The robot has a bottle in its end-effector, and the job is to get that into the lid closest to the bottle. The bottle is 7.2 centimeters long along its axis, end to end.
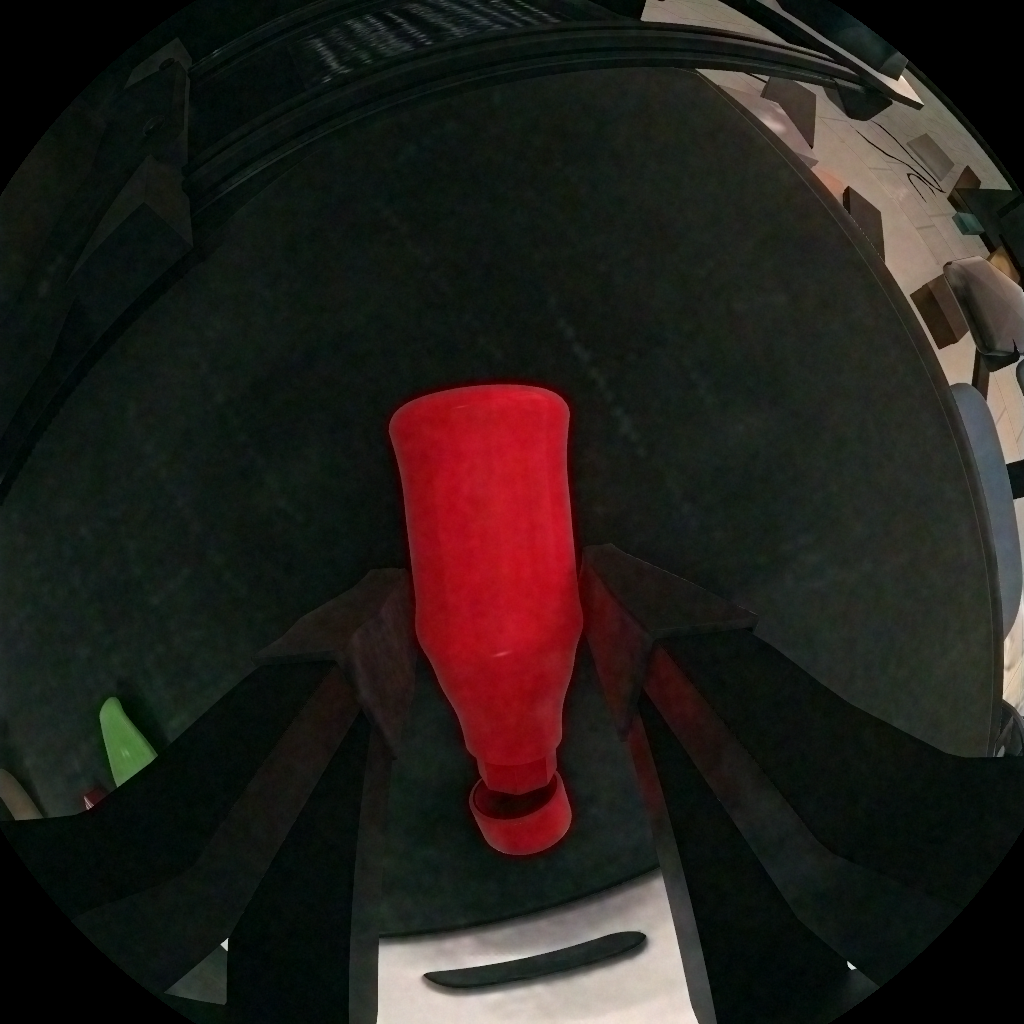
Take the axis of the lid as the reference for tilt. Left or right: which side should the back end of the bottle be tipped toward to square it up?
Left
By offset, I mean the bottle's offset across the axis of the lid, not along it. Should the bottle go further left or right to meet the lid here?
left
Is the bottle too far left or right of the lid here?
right
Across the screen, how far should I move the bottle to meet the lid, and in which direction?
2 mm to the left
